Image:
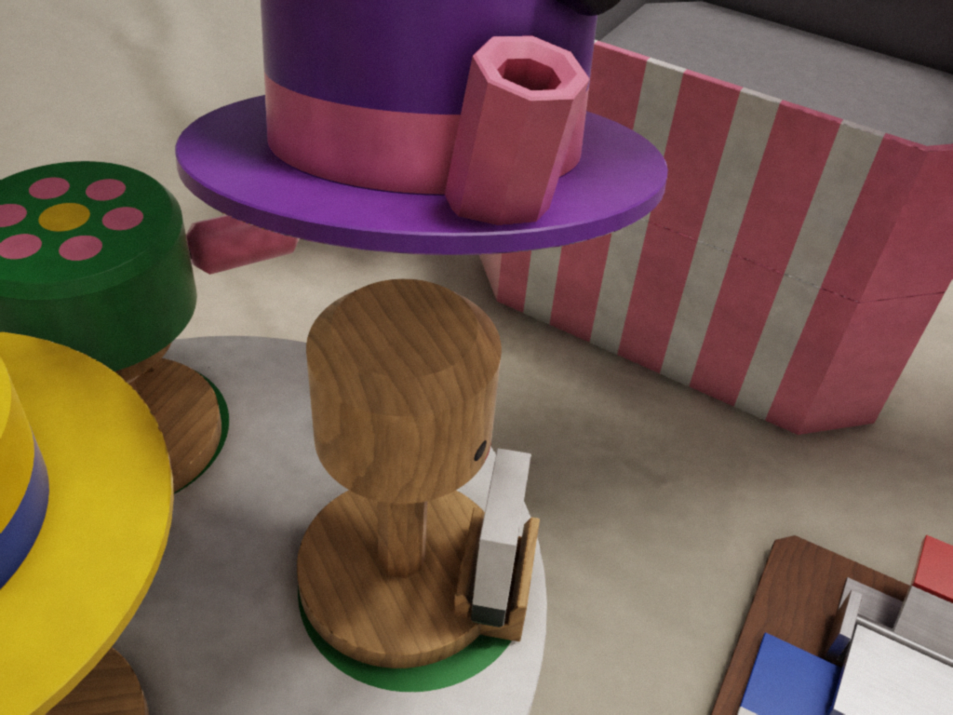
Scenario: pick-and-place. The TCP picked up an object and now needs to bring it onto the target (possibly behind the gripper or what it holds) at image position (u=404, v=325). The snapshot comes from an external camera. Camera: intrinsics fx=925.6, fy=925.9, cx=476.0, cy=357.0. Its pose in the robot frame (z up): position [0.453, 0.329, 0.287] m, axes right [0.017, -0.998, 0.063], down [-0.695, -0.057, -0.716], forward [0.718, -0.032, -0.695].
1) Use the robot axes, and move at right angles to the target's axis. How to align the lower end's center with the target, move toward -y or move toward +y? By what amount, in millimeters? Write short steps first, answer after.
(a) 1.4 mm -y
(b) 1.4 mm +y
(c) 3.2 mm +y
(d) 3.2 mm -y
Move to the right ≈ -3.0 mm, along [0.05, -1.00, 0.00]
Move away from the viewer ≈ 3.7 mm, along [1.00, 0.05, 0.00]
y: -3.0 × -1.0 + 3.7 × 0.05 = 3.2 mm
=> c
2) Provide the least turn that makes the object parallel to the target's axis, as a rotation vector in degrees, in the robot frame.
[0, -15, 0]
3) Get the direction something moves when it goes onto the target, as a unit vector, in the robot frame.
[0.00, 0.00, -1.00]
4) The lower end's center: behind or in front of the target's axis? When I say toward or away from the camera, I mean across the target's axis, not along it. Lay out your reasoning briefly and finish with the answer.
Lower end at [425, 160], target at [404, 325]
Gap along the axis ≈ 39.0 mm
Pushed straight on, it lands at [420, 338]
Its miss has a component of 13.2 px toward the viewer
Scale that way ≈ 3.56 px/mm
Offset = 13.2 / 3.56 = 3.7 mm
=> in front
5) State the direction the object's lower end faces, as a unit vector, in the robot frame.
[-0.25, -0.01, -0.97]
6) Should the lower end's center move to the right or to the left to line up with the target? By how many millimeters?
left, 3.0 mm
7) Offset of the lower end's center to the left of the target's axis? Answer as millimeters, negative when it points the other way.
-3.0
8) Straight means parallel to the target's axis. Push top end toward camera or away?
toward
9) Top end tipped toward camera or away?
away
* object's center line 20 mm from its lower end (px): [429, 29]
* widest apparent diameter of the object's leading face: 488 px
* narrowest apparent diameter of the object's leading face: 155 px
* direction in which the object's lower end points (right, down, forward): [-0.06, 0.87, 0.49]
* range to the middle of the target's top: 17.8 cm
